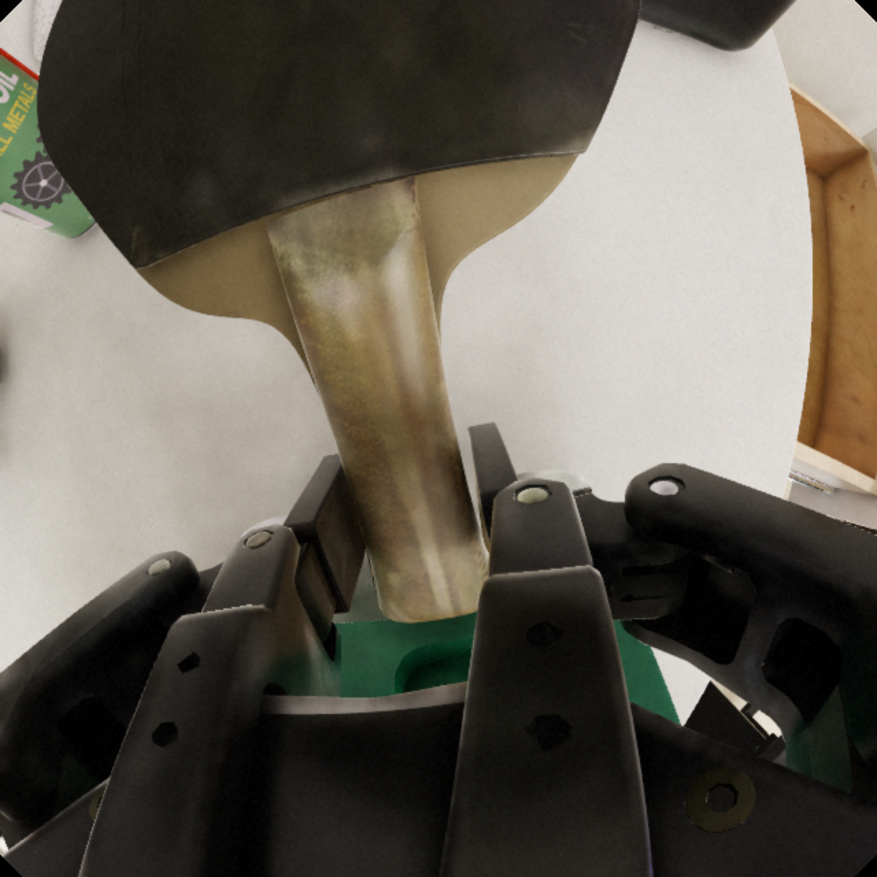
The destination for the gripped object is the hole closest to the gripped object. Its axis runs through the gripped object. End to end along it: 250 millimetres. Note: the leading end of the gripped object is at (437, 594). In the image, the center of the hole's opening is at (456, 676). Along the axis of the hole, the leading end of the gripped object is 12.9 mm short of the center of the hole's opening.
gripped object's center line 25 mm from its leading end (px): (418, 523)
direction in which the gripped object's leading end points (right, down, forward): [0.18, 0.90, 0.40]
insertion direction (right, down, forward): [0.14, 0.84, 0.53]
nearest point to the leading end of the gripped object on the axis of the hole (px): (450, 655)
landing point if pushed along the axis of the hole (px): (443, 619)
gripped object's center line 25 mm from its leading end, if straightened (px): (421, 532)
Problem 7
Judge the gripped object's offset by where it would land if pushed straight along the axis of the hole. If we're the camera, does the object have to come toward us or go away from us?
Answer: toward us
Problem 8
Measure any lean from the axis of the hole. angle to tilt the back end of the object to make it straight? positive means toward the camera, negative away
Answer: +8.7°
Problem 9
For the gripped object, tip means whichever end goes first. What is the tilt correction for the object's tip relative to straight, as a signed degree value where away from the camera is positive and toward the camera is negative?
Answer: +8.7°
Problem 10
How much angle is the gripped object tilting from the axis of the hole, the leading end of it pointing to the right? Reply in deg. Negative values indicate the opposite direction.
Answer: 0.4
